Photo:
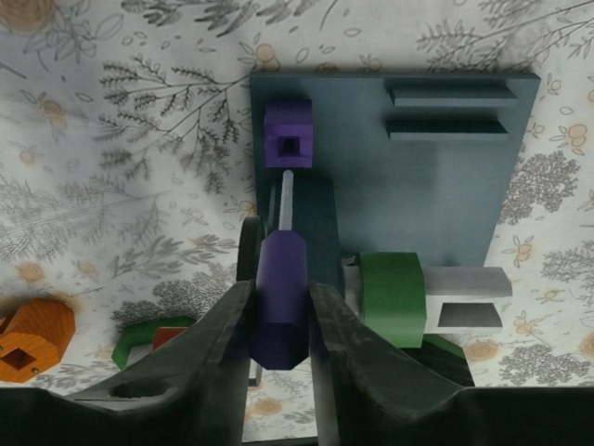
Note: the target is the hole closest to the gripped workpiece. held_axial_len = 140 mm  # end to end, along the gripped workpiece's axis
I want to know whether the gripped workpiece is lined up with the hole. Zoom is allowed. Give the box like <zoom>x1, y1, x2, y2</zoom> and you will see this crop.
<zoom>230, 120, 330, 220</zoom>
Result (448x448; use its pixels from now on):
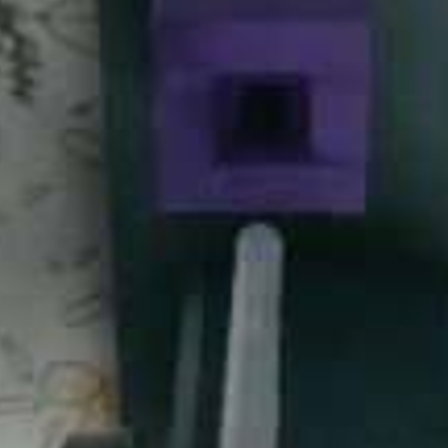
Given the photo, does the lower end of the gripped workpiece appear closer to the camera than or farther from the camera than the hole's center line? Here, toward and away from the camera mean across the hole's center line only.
farther
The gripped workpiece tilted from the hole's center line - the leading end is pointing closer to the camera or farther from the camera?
farther
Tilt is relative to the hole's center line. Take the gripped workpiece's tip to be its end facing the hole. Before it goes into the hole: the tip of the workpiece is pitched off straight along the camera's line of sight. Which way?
Away from the lens
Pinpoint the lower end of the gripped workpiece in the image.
x=259, y=239
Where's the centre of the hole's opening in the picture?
x=261, y=119
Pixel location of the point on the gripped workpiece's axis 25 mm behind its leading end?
x=255, y=315
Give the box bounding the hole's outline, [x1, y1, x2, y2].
[214, 76, 308, 160]
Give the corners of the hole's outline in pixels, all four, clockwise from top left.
x=214, y=76, x=308, y=77, x=307, y=160, x=216, y=160
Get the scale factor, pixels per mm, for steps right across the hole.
8.2
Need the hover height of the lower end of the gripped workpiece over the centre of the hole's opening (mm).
14
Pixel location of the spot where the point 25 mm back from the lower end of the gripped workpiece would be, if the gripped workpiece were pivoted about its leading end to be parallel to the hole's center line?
x=255, y=355
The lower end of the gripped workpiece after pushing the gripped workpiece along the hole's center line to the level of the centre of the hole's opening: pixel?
x=262, y=181
